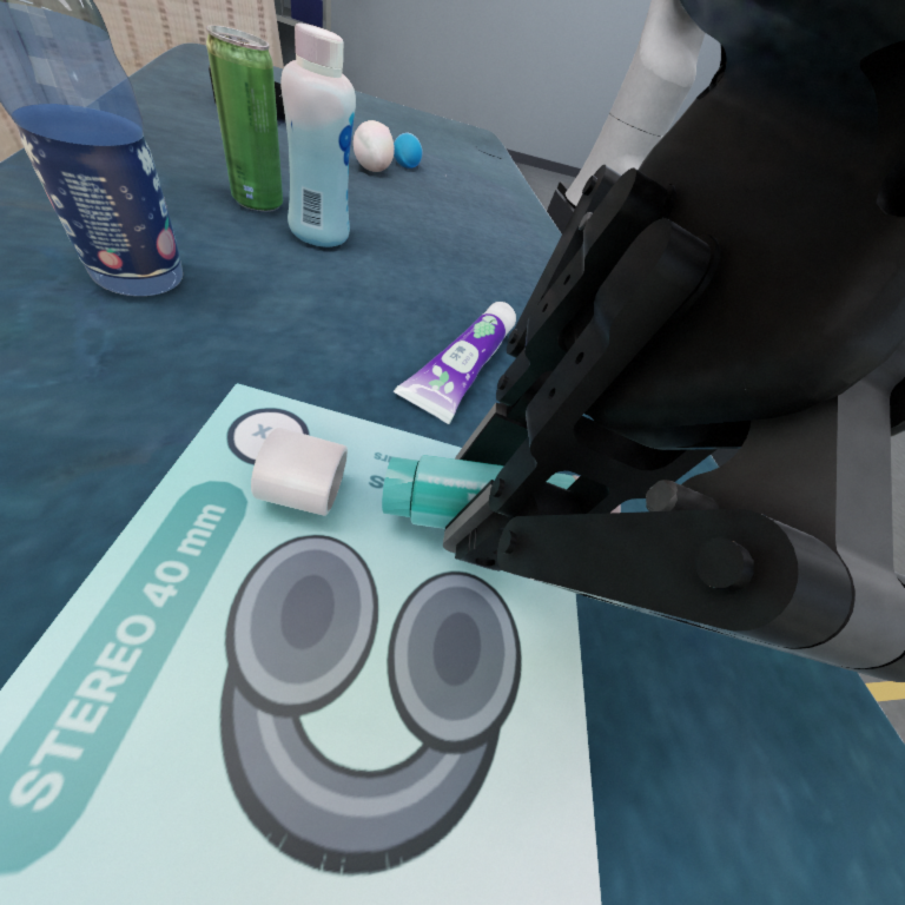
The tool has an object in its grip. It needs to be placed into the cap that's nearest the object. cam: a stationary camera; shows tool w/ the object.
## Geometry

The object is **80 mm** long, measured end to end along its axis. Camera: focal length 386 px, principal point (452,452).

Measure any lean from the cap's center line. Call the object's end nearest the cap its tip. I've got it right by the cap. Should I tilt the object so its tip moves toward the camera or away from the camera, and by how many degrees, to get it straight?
Tip toward the camera, 10°
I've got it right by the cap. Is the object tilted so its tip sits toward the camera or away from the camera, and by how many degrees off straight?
Tip away from the camera, 10°
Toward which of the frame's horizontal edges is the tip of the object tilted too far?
Toward the bottom edge
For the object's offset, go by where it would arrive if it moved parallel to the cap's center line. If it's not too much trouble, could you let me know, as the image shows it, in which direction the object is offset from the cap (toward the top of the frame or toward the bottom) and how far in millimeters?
Toward the top of the frame, 3.3 mm
